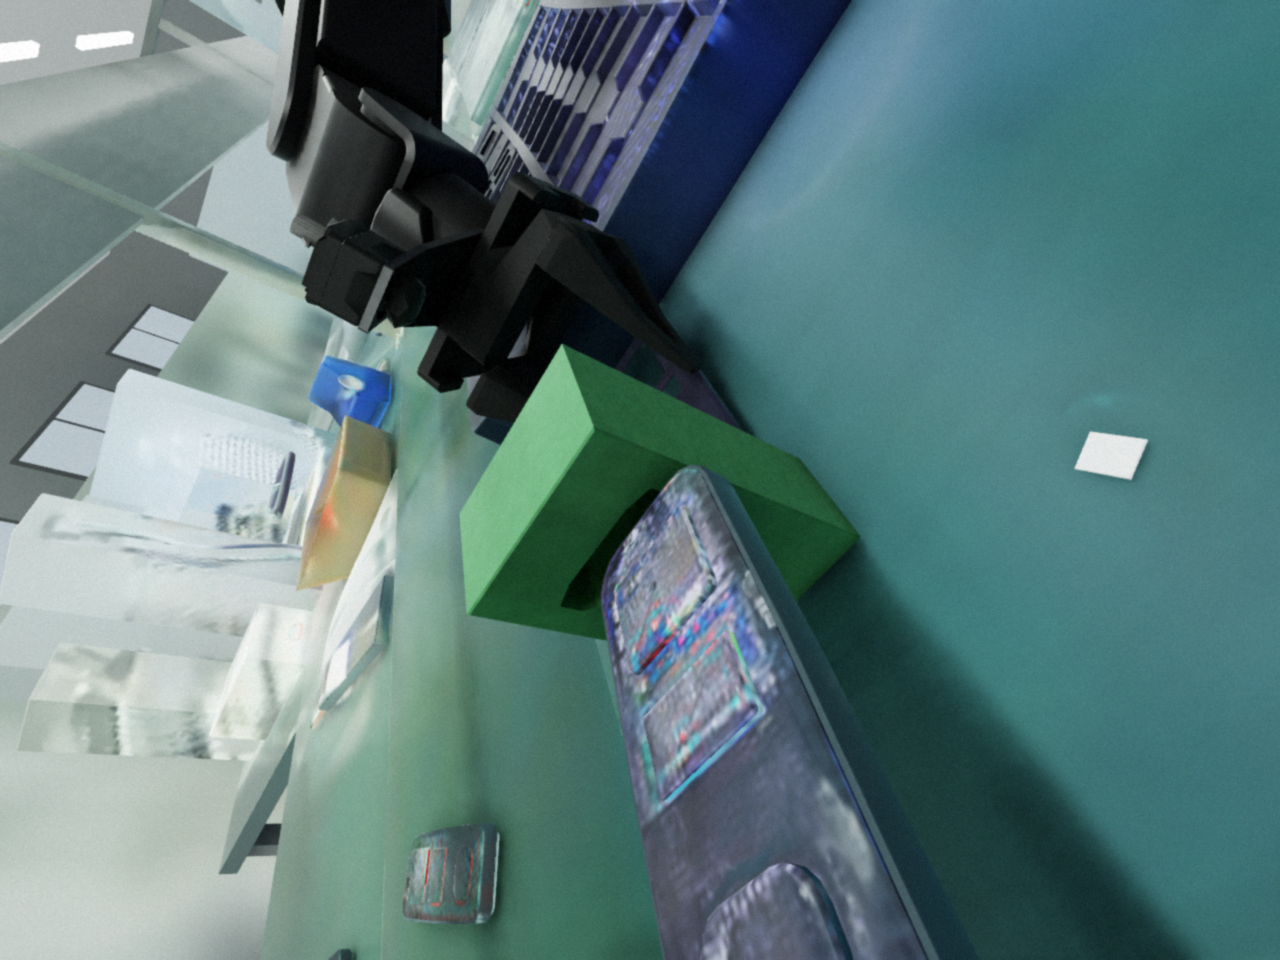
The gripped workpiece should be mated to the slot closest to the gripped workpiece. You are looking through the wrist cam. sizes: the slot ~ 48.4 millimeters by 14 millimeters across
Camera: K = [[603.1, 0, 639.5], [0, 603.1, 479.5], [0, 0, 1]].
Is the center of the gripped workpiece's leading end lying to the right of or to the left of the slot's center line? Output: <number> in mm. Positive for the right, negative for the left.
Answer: 12.8
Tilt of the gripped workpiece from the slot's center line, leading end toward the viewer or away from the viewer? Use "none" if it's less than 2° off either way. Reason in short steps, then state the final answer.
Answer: If it were straight, the gripped workpiece would be seen about 46° from end-on
It's seen about 41° from end-on
Its back end leans 46 - 41 = 5° toward the viewer, so its leading end points away from the viewer
Final answer: Away
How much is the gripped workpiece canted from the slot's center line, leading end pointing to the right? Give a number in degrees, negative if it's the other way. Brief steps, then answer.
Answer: Leading end at [654, 520]
50 mm back along its center line: [708, 685]
If it were straight, that would be at [727, 690]
The difference has a component of 17.2 px to the left
At about 5.15 px/mm, that's 17.2 / 5.15 = 3.3 mm
Its back end leans asin(3.3 / 50) = 4° that way, so its leading end points to the right
Final answer: 4
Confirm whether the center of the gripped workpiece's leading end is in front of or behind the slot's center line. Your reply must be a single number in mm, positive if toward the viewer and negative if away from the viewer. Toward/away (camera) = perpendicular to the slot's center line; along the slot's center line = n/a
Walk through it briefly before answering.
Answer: Leading end at [654, 520], slot at [616, 554]
Gap along the axis ≈ 7.9 mm
Pushed straight in, it lands at [646, 501]
Its miss has a component of 39.3 px toward the viewer
Scale that way ≈ 2.52 px/mm
Offset = 39.3 / 2.52 = 15.6 mm
Final answer: 15.6
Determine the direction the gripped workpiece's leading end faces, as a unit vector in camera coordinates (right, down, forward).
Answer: [-0.18, -0.58, 0.79]
